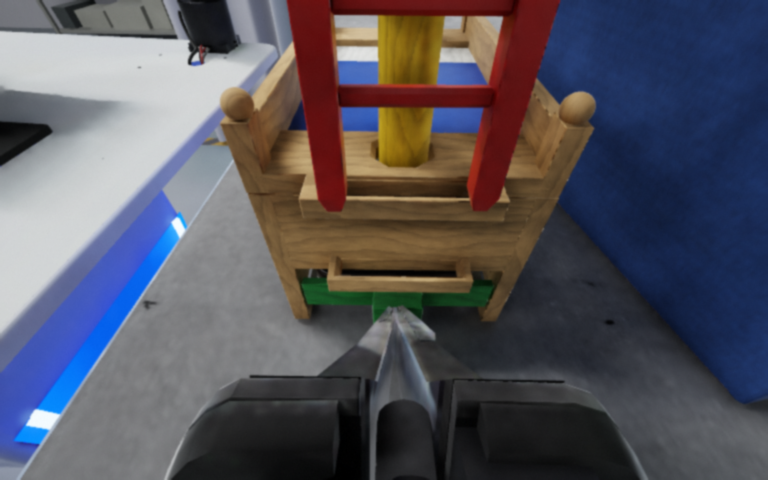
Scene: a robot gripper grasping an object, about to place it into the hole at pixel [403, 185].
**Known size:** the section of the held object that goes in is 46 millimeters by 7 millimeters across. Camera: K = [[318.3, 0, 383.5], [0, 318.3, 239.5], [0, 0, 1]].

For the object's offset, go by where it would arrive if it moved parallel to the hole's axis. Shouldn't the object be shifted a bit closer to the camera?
No
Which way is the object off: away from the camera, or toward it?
toward
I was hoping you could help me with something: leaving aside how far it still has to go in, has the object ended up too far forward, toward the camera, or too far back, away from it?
forward
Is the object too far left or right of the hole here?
right
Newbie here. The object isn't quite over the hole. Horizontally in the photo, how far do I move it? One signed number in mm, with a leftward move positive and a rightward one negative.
+1.5 mm
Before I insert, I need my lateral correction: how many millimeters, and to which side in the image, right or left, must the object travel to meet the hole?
1.5 mm, left
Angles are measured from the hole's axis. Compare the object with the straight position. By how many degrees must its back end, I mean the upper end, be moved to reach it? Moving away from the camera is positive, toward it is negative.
-4°
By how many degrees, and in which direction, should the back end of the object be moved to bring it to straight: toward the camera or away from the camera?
4°, toward the camera
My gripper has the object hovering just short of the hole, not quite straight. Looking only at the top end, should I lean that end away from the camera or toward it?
Toward the camera.
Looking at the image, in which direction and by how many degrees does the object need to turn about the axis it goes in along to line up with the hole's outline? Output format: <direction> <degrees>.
clockwise 2
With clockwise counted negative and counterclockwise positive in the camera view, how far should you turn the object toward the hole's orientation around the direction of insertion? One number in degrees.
-2°
